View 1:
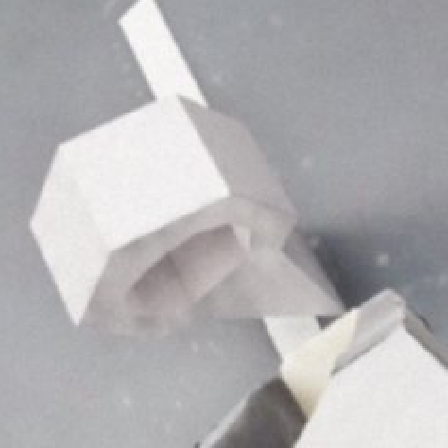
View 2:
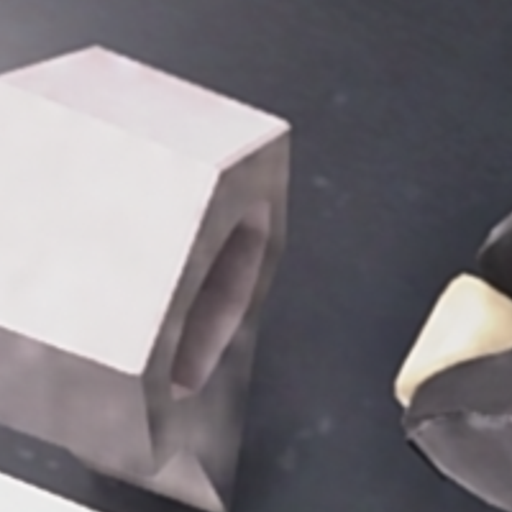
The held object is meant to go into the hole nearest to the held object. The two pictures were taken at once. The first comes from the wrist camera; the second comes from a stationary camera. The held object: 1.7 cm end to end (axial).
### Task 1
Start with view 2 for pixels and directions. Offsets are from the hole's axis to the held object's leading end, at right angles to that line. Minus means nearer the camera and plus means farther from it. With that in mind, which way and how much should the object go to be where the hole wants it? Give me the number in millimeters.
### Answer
-11.4 mm
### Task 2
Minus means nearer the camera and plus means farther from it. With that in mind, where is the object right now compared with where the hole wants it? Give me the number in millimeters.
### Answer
+11.4 mm
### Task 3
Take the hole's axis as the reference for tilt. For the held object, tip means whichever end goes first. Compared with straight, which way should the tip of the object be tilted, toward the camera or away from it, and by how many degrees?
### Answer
Away from the camera, 9°
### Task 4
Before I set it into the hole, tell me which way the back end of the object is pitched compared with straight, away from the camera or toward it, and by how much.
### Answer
Away from the camera by 9°
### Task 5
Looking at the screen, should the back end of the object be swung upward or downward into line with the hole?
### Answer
upward
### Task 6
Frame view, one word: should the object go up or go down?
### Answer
down
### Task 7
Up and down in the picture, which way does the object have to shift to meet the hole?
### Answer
Down
